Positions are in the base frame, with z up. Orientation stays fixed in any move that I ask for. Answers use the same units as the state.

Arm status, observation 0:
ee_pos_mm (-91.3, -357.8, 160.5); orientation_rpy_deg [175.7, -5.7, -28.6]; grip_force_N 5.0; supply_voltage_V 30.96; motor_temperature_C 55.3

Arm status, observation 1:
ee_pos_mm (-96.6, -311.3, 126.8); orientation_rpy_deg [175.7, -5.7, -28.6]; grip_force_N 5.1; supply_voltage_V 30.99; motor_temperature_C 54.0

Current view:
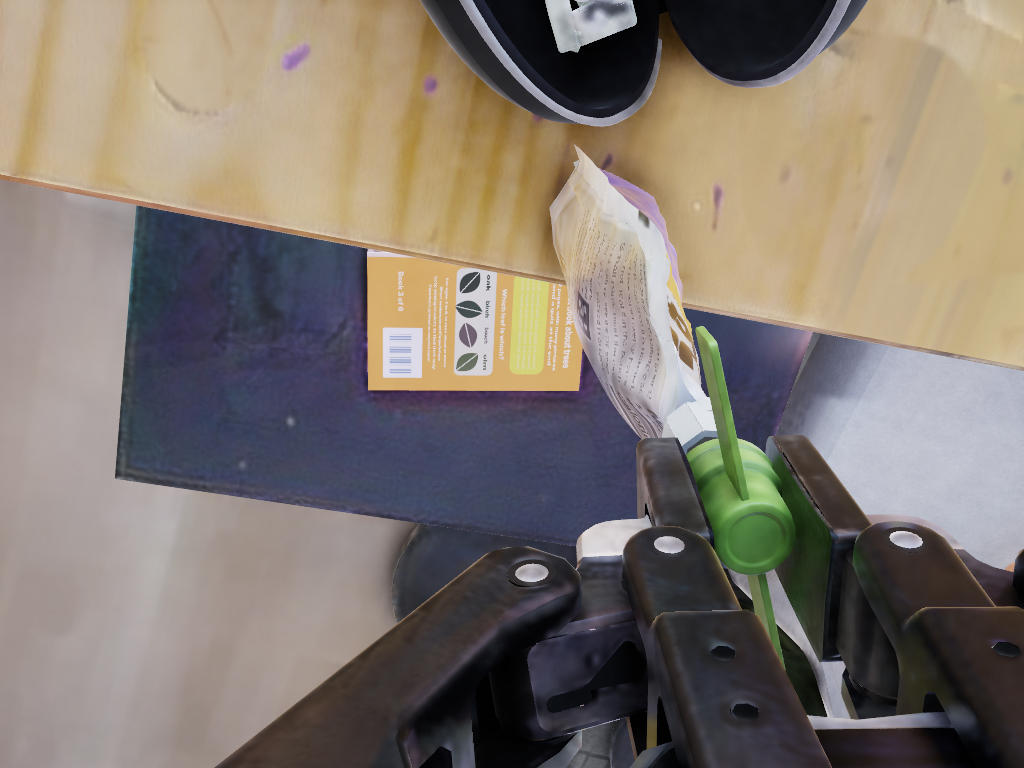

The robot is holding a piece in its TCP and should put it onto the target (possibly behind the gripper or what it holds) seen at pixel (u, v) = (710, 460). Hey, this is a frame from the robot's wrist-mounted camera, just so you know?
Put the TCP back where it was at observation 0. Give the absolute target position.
(-91.3, -357.8, 160.5)

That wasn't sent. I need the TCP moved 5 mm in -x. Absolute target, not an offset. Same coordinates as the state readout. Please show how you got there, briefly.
Now at (-96.6, -311.3, 126.8)
Move by (-5.0, 0.0, 0.0)
x: -96.6 - 5.0 = -101.6
y: -311.3 + 0.0 = -311.3
z: 126.8 + 0.0 = 126.8
=> (-101.6, -311.3, 126.8)

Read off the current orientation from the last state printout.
[175.7, -5.7, -28.6]
